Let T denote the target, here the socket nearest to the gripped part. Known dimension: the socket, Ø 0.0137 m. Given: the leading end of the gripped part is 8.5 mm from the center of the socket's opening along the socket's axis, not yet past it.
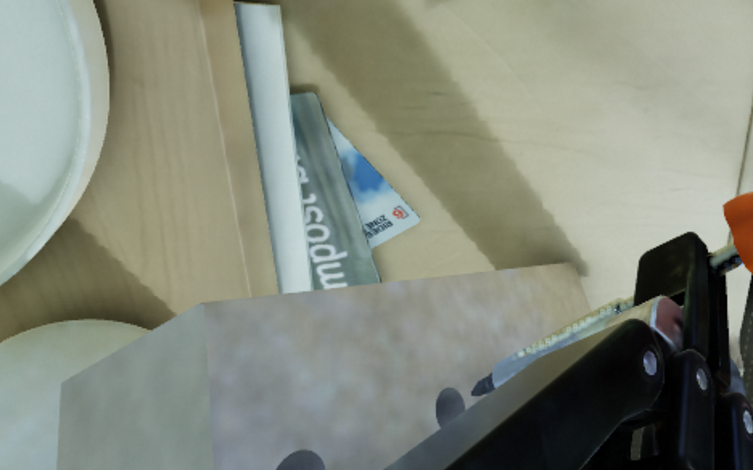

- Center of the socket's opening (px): x=451, y=410
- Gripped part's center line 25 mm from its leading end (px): x=532, y=361
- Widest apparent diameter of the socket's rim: 48 px
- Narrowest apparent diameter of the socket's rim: 30 px
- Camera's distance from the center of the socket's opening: 20.8 cm
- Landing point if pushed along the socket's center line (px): x=449, y=406
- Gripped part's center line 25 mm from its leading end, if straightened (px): x=538, y=356

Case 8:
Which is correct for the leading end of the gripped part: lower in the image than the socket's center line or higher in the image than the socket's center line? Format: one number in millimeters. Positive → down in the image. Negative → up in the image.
-1.2

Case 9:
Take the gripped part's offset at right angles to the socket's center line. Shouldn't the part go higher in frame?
No

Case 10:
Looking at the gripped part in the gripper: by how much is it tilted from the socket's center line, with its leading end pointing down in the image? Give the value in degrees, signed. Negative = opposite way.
-1.1

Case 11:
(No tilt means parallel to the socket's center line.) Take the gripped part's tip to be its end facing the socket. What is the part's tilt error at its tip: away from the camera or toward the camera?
The tip is off by 8.0° away from the camera.

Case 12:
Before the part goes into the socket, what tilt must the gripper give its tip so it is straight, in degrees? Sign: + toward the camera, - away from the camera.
+8.0°
